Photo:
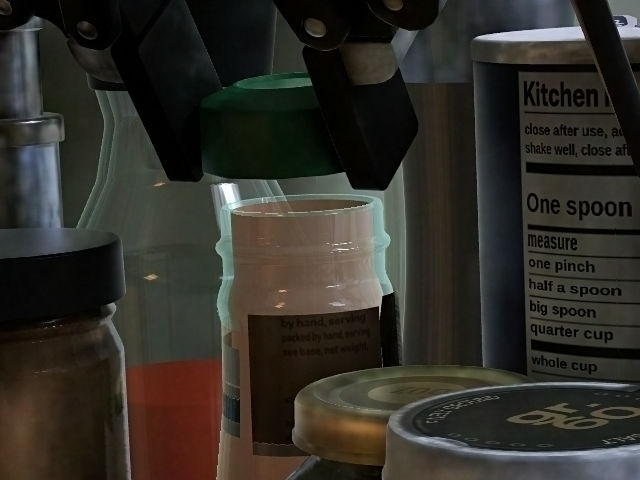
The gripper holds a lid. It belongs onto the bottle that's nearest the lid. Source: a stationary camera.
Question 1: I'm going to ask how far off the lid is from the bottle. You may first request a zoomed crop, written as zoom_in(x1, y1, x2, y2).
zoom_in(170, 0, 440, 270)
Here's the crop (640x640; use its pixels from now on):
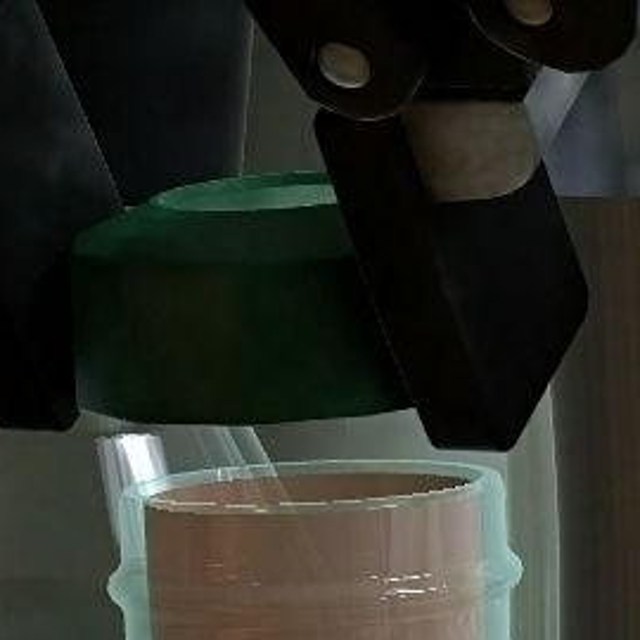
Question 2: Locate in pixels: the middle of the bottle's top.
x=311, y=481
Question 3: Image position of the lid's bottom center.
x=301, y=383
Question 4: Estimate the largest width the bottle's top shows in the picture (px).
386 px
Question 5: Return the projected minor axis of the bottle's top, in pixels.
45 px
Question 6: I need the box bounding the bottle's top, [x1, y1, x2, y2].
[118, 458, 504, 506]
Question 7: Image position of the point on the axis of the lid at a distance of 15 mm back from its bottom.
x=288, y=217
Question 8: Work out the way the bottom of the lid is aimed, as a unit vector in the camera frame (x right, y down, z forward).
[0.08, 0.98, 0.21]
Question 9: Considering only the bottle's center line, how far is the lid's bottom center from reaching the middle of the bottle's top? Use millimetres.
9.1 mm
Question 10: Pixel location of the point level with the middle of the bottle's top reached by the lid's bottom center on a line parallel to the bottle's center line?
x=305, y=484
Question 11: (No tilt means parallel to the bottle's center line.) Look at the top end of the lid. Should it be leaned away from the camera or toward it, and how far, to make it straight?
Away from the camera, 4 degrees
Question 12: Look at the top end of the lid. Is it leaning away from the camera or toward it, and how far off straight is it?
Toward the camera, 4 degrees
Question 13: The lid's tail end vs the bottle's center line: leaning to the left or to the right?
Left
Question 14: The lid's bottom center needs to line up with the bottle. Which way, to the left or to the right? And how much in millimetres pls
Right, 0.5 mm
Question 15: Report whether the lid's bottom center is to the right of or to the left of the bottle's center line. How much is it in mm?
Left, 0.5 mm
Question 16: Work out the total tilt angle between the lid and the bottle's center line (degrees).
5°
